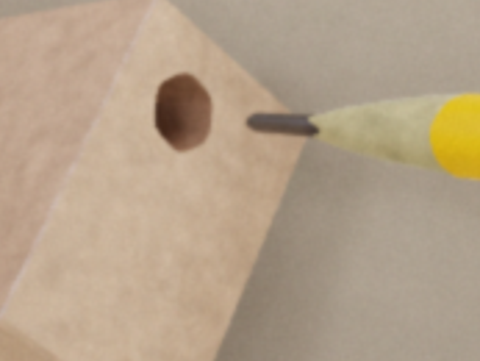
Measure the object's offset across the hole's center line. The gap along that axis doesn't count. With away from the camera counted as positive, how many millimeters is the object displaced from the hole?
0.9 mm
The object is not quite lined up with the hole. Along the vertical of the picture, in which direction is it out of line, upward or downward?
Downward
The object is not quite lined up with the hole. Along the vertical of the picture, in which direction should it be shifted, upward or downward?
Upward
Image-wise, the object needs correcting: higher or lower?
Higher
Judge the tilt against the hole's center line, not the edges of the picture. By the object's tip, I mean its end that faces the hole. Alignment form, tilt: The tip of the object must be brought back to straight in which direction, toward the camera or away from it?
The tip must be brought back 2° away from the camera.
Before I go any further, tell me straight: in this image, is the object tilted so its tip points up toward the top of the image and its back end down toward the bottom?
Yes
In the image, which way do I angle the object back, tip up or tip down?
Tip down
